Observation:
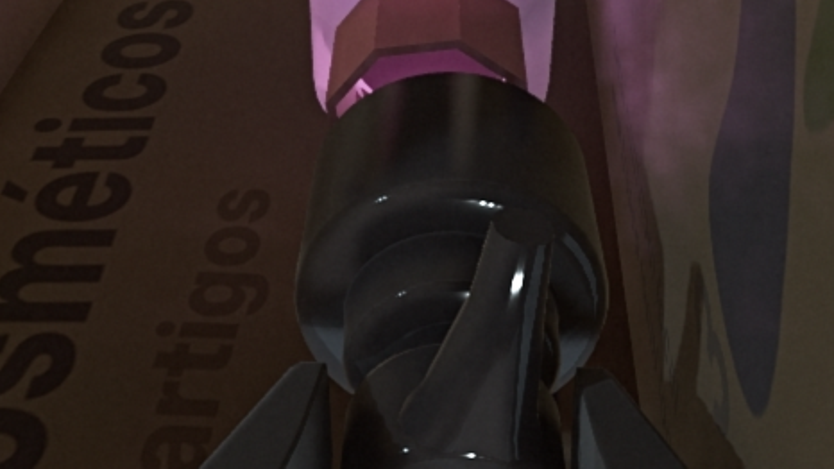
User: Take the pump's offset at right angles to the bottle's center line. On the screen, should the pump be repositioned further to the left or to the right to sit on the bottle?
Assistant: It should be repositioned further to the left.
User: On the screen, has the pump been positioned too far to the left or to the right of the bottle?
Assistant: It has been positioned too far to the right.
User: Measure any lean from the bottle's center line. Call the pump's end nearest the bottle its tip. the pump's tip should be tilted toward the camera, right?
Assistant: yes
